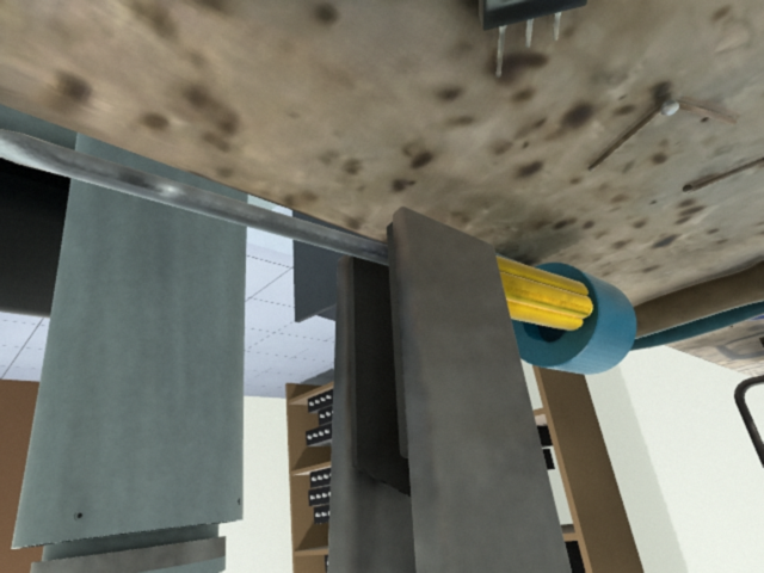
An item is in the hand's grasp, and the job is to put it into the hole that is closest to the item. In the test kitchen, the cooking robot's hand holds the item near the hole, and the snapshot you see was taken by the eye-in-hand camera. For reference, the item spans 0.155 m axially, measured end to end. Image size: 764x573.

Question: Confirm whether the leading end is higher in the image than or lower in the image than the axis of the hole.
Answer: Higher
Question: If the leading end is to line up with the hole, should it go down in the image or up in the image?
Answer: Down
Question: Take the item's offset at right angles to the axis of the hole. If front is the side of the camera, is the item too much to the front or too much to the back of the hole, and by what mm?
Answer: Too much to the front, 9.1 mm.
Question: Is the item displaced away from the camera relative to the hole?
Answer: No
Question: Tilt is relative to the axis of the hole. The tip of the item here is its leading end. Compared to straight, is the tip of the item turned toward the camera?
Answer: Yes
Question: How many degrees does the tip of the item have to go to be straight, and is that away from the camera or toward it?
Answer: 6°, away from the camera
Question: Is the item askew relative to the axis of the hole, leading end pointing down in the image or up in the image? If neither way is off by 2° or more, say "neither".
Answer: Up
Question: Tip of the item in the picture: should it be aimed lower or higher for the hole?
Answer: lower
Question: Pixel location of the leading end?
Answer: [572, 306]
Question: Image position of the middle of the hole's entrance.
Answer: [546, 313]
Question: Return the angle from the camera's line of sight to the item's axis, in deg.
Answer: 35
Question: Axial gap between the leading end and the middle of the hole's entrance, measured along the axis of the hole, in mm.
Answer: 1.5 mm
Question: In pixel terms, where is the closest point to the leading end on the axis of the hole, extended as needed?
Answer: [543, 312]
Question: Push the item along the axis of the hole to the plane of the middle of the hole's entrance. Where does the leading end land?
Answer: [574, 307]
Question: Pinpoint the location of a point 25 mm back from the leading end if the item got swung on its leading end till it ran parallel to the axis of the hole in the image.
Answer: [531, 292]
